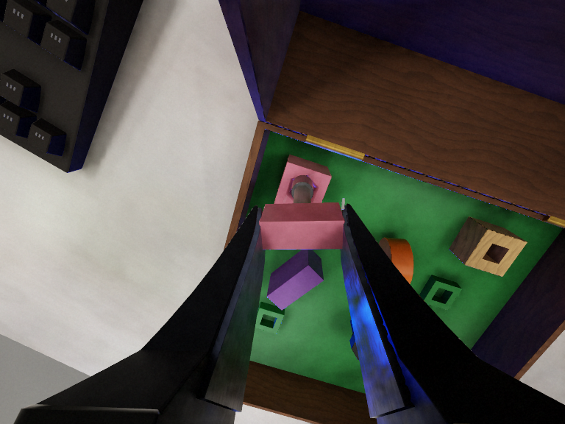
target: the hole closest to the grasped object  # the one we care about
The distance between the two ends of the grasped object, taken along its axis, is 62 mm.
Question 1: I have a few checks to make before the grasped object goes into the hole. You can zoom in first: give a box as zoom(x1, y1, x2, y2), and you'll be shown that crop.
zoom(240, 140, 340, 240)
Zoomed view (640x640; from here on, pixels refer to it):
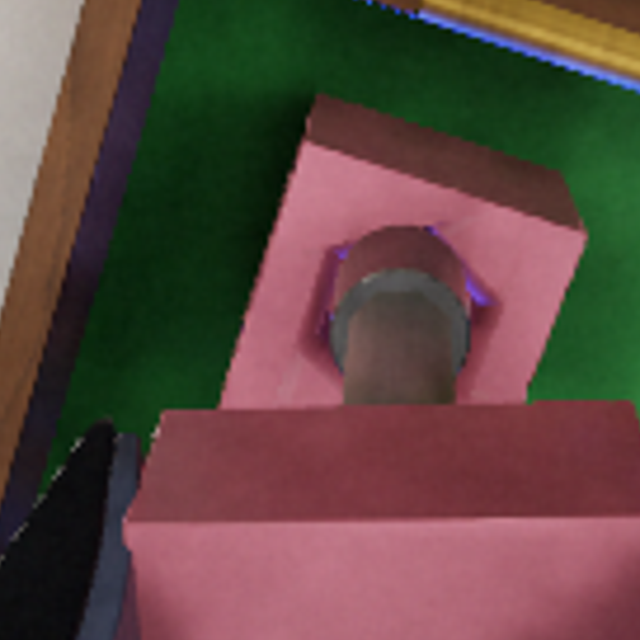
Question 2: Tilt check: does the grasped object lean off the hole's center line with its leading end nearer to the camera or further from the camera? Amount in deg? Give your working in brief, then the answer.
If it were straight, the grasped object would be seen about 15° from end-on
It's seen about 17° from end-on
Its back end leans 17 - 15 = 2° further from the camera, so its leading end points nearer to the camera
=> 2 deg nearer
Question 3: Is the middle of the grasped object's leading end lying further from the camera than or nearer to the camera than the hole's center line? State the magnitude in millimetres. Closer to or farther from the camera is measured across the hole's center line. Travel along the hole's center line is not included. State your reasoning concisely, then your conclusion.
Leading end at (400, 286), hole at (398, 325)
Gap along the axis ≈ 1.0 mm
Pushed straight in, it lands at (400, 283)
Its miss has a component of 41.6 px nearer to the camera
Scale that way ≈ 10.91 px/mm
Offset = 41.6 / 10.91 = 3.8 mm
=> 3.8 mm nearer
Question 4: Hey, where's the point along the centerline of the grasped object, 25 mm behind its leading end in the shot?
(399, 385)
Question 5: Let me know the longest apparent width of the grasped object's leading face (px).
131
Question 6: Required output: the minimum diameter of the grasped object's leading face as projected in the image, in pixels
124
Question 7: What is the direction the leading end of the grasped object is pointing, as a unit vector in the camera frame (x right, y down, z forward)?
[0.07, -0.38, 0.92]
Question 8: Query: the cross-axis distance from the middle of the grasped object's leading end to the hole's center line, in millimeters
3.8
